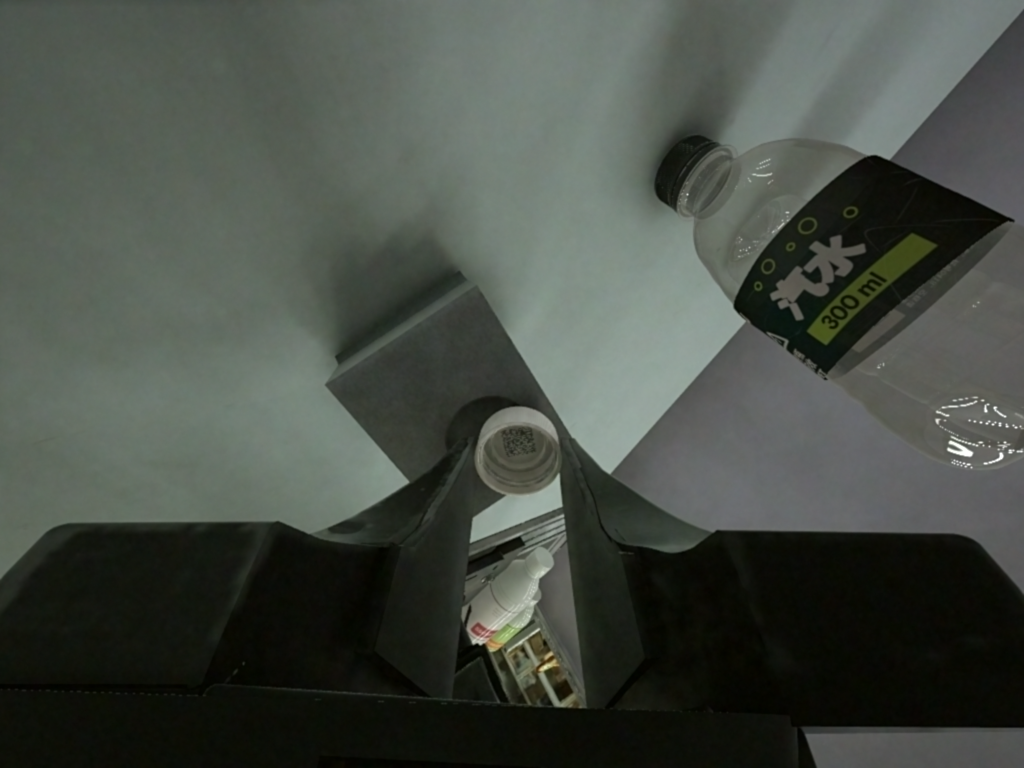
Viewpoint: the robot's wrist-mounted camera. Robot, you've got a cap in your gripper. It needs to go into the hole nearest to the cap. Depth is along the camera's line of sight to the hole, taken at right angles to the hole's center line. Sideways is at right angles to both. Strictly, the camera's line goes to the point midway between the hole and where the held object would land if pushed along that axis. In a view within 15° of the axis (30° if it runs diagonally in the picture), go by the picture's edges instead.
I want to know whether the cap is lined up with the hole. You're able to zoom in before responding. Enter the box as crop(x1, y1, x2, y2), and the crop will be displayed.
crop(360, 280, 620, 540)
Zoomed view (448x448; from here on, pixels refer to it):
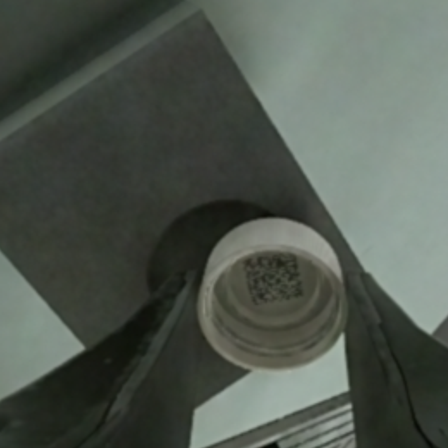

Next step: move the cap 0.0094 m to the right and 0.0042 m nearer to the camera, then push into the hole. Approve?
Not yet. That move goes the wrong way. Tilt the cap's tail end 15° to the right, pivoting on its leading end. Move the cap 0.0094 m to the left and 0.0042 m nearer to the camera. Then guide it straight in.
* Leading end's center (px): [273, 276]
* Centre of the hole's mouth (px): [223, 271]
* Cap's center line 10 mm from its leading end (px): [272, 300]
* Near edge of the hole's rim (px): [191, 208]
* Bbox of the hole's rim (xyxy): [146, 200, 297, 339]
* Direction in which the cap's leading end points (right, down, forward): [0.03, -0.38, 0.93]
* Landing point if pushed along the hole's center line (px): [269, 268]
